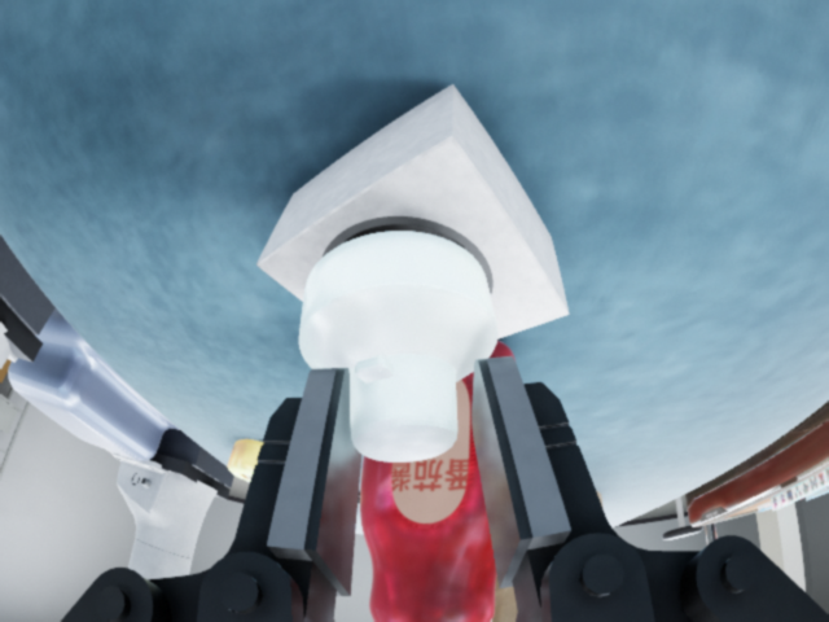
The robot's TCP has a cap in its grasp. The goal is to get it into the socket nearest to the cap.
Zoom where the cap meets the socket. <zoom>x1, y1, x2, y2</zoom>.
<zoom>250, 80, 710, 540</zoom>
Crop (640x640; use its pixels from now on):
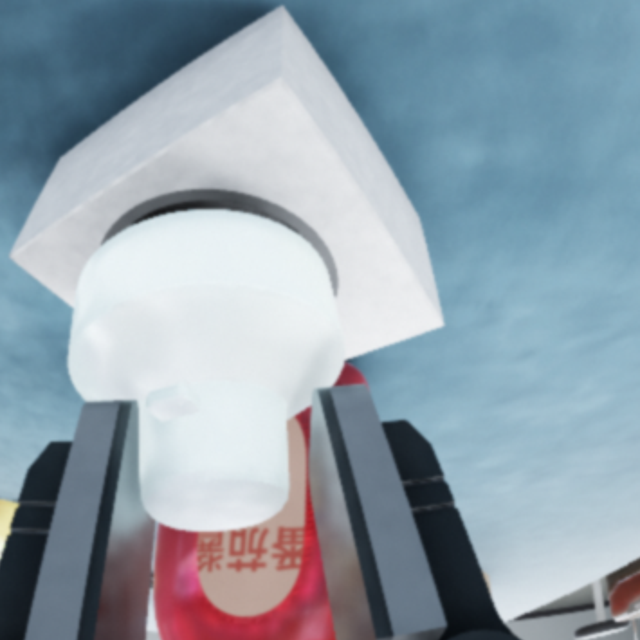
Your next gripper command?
Tilt the cap's back end 9° to the left, pivoting on its leading end. Move the cap 1.8 mm to the right and 11.9 mm away from the viewer. Then slide it straight in.
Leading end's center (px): (203, 302)
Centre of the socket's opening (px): (215, 287)
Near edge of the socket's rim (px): (229, 202)
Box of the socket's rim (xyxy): [108, 201, 325, 352]
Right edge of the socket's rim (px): (322, 303)
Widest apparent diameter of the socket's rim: 217 px
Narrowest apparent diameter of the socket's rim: 150 px
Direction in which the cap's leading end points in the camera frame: [-0.07, -0.80, 0.59]
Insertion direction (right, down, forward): [0.09, -0.77, 0.63]
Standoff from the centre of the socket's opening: 14.8 mm
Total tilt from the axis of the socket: 9°
